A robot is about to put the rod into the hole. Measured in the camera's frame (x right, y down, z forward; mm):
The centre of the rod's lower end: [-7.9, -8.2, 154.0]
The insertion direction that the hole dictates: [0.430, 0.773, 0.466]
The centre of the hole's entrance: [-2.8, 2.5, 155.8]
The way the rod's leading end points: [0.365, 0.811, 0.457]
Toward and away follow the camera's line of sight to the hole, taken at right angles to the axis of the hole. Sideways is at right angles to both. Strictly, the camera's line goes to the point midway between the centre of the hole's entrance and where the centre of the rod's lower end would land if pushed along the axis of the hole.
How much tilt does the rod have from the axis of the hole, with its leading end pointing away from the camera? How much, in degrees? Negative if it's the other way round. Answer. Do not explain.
0

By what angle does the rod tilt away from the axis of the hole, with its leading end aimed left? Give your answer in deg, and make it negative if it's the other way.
4

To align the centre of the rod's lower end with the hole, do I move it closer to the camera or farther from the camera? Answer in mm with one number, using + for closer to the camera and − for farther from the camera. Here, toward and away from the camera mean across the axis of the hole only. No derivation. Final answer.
4
